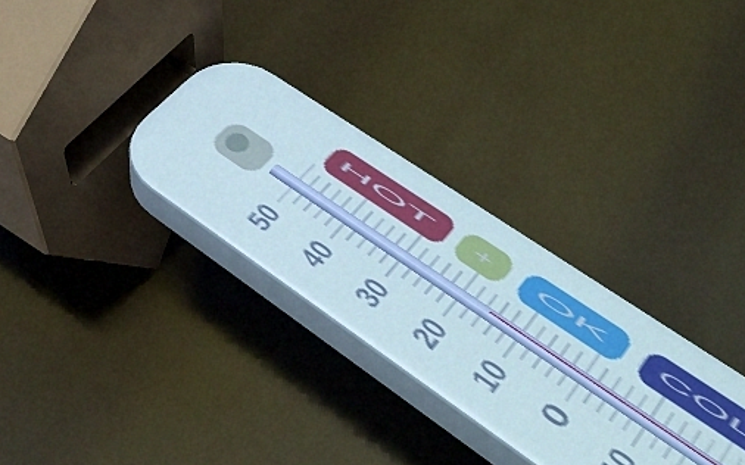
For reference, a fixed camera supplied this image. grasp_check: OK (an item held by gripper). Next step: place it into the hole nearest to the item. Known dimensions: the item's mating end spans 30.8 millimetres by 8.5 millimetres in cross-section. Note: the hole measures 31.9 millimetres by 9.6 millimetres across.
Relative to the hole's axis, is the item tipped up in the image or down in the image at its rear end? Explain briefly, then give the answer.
Leading end at (166, 112)
50 mm back along its center line: (417, 283)
If it were straight, that would be at (429, 258)
The difference has a component of 27.9 px down in the image
At about 6.79 px/mm, that's 27.9 / 6.79 = 4.1 mm
Its rear end leans asin(4.1 / 50) = 5° that way, so its leading end points up in the image
=> Down
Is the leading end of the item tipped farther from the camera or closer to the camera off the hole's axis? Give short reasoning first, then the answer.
If it were straight, the item would be seen about 61° from end-on
It's seen about 66° from end-on
Its rear end leans 66 - 61 = 5° farther from the camera, so its leading end points closer to the camera
=> Closer
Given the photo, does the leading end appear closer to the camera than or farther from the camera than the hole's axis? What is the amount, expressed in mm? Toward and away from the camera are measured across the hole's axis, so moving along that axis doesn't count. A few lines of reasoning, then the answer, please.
Leading end at (166, 112), hole at (133, 108)
Gap along the axis ≈ 2.9 mm
Pushed straight in, it lands at (153, 104)
Its miss has a component of 15.4 px farther from the camera
Scale that way ≈ 3.06 px/mm
Offset = 15.4 / 3.06 = 5.0 mm
=> 5.0 mm farther
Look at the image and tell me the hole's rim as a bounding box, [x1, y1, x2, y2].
[62, 30, 196, 188]
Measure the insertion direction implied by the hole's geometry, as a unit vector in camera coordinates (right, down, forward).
[-0.78, -0.50, 0.39]
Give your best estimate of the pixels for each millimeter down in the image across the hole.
6.2
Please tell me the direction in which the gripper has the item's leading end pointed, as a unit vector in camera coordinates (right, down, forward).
[-0.76, -0.57, 0.30]
